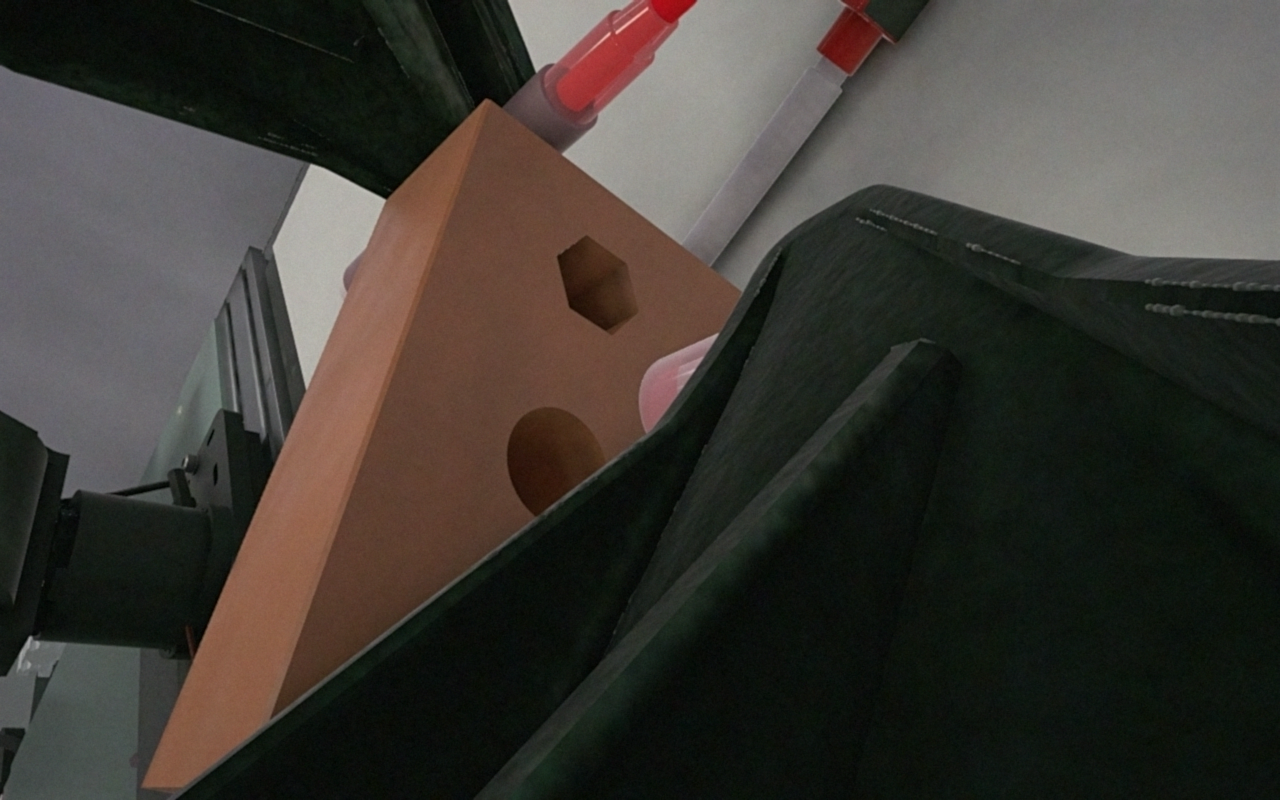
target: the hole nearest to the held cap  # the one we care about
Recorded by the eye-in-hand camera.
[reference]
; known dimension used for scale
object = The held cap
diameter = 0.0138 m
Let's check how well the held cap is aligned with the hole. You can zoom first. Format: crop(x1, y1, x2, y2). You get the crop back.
crop(450, 300, 790, 640)
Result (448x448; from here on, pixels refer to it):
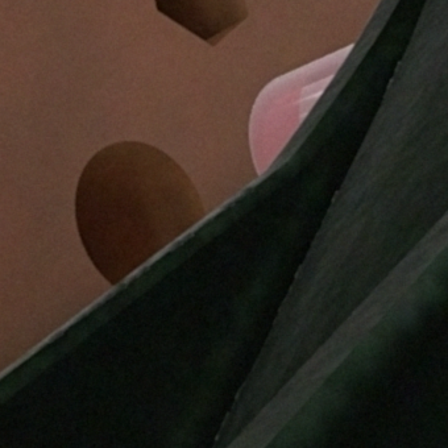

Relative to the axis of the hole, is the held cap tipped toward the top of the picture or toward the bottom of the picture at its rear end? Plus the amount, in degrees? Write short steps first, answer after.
Leading end at [308, 150]
10 mm back along its center line: [392, 118]
If it were straight, that would be at [394, 113]
The difference has a component of 3.4 px toward the bottom of the picture
At about 12.37 px/mm, that's 3.4 / 12.37 = 0.3 mm
Its rear end leans asin(0.3 / 10) = 2° that way, so its leading end points toward the top of the picture
Final answer: 2° down

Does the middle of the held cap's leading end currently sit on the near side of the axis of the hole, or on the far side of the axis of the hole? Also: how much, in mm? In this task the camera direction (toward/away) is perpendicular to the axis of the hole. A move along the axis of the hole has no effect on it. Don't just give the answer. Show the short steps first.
Leading end at [308, 150], hole at [144, 219]
Gap along the axis ≈ 15.6 mm
Pushed straight in, it lands at [195, 199]
Its miss has a component of 54.6 px to the far side
Scale that way ≈ 7.92 px/mm
Offset = 54.6 / 7.92 = 6.9 mm
Final answer: 6.9 mm to the far side

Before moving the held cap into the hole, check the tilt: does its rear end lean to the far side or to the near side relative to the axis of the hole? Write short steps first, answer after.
If it were straight, the held cap would be seen about 50° from end-on
It's seen about 46° from end-on
Its rear end leans 50 - 46 = 4° to the near side, so its leading end points to the far side
Final answer: near side

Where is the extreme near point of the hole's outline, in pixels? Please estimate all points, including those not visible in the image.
[82, 245]

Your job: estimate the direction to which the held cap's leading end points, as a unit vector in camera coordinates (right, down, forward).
[-0.64, 0.27, 0.72]

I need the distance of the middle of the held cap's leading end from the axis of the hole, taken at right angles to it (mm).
6.9
